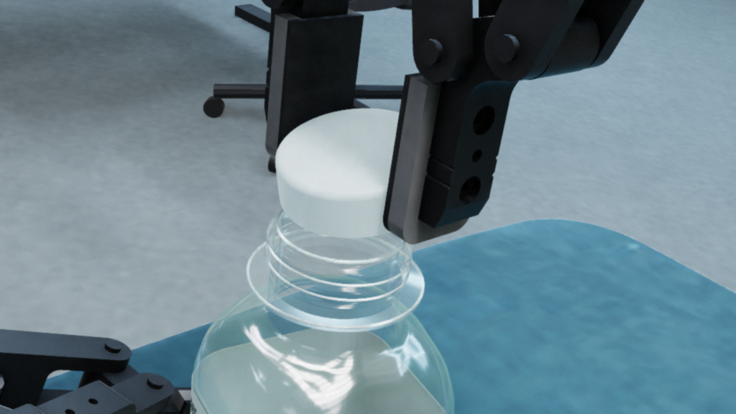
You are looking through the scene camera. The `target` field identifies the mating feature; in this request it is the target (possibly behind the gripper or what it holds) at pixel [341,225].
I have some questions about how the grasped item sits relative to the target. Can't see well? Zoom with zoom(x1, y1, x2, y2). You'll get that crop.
zoom(170, 90, 470, 390)
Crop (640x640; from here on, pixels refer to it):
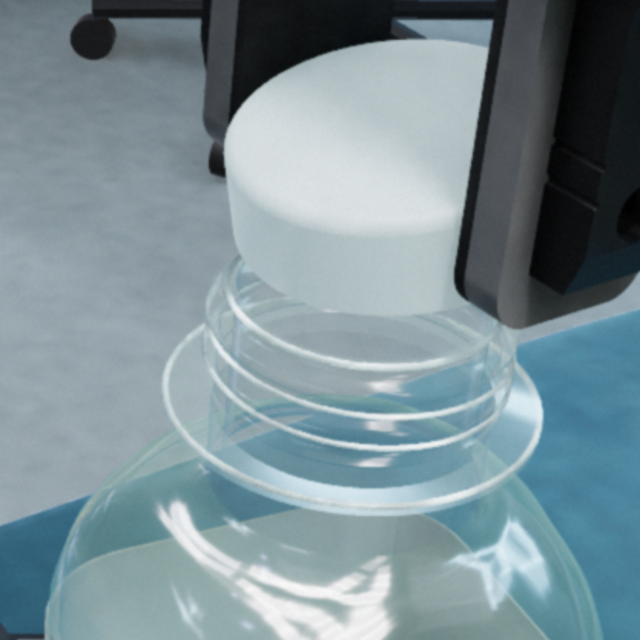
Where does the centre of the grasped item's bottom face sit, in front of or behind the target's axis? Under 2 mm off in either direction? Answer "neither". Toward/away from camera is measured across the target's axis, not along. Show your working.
Bottom at (405, 210), target at (366, 289)
Gap along the axis ≈ 7.8 mm
Pushed straight on, it lands at (397, 270)
Its miss has a component of 23.3 px away from the viewer
Scale that way ≈ 4.3 px/mm
Offset = 23.3 / 4.3 = 5.4 mm
Final answer: behind
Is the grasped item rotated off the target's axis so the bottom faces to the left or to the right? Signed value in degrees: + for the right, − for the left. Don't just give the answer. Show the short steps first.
Bottom at (405, 210)
10 mm back along its center line: (398, 136)
If it were straight, that would be at (415, 131)
The difference has a component of 16.5 px to the left
At about 9.08 px/mm, that's 16.5 / 9.08 = 1.8 mm
Its tail end leans asin(1.8 / 10) = 10° that way, so its bottom points to the right
Final answer: 10
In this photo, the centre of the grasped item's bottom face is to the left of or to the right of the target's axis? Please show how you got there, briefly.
Bottom at (405, 210), target at (366, 289)
Gap along the axis ≈ 7.8 mm
Pushed straight on, it lands at (397, 270)
Its miss has a component of 29.1 px to the right
Scale that way ≈ 8.81 px/mm
Offset = 29.1 / 8.81 = 3.3 mm
Final answer: right
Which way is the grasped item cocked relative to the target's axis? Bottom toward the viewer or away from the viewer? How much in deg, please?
8° away
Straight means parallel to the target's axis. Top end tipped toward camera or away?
toward
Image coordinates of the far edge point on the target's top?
(375, 223)
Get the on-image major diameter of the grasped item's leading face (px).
345
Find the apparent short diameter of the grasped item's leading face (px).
197
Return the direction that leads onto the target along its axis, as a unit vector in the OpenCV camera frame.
[-0.12, 0.87, 0.47]
